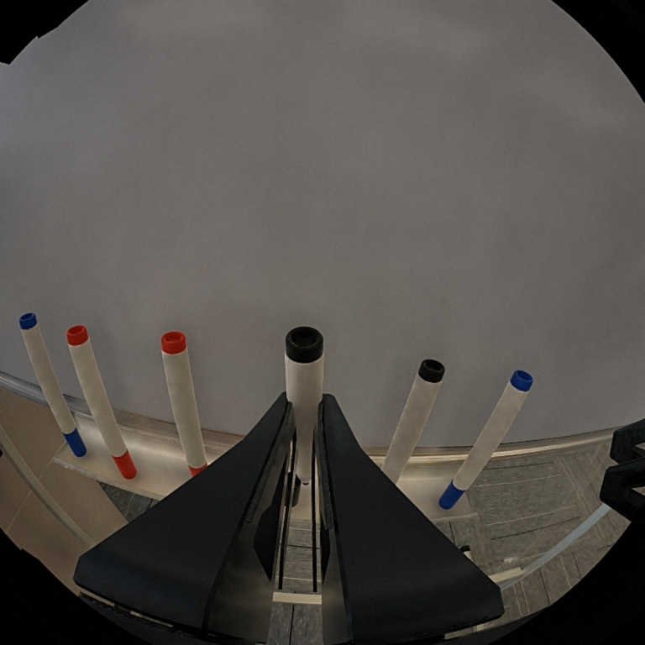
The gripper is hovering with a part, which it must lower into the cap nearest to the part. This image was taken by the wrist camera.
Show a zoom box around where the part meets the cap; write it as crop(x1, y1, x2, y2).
crop(250, 430, 350, 530)
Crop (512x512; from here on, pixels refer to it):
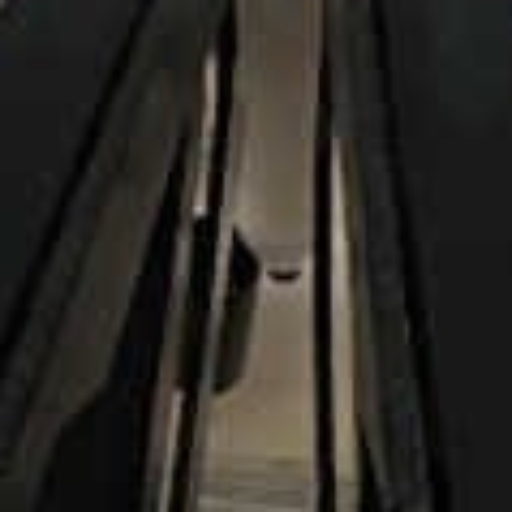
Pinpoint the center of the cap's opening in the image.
(209,255)
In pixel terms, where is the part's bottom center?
(284,276)
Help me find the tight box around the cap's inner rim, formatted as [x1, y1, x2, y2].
[164, 219, 253, 292]
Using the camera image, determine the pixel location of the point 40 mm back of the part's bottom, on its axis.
(280,81)
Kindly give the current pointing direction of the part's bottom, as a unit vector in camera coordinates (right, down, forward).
[-0.04, 0.80, 0.61]
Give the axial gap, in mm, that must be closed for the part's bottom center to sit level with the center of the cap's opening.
2.6 mm
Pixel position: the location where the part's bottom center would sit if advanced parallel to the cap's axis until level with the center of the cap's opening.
(282,289)
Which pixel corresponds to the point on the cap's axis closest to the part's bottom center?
(210,241)
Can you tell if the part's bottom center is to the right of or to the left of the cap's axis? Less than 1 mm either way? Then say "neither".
right
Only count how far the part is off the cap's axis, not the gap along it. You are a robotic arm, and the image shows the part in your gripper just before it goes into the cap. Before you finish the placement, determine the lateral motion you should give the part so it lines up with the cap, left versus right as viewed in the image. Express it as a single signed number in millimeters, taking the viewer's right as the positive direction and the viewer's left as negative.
-7.5 mm
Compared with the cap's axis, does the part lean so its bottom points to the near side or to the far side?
far side
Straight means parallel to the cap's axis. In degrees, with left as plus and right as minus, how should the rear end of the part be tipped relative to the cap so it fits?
-4°
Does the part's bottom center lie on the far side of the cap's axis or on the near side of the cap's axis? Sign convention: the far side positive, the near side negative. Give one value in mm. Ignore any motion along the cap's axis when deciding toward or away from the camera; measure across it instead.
-3.1
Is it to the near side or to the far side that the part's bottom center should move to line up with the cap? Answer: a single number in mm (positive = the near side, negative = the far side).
-3.1
